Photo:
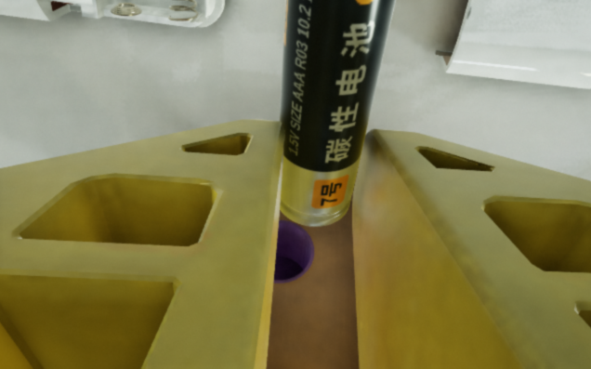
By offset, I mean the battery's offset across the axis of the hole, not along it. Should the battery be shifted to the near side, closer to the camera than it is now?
No

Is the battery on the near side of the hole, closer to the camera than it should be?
Yes

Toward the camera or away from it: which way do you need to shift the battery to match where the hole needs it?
Away

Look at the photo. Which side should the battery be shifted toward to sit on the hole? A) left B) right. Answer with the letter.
A

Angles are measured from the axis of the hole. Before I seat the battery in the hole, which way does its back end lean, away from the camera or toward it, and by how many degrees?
Away from the camera, by 9 degrees.

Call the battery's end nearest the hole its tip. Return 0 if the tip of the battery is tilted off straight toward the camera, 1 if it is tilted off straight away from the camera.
0

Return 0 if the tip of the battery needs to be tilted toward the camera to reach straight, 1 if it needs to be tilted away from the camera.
1
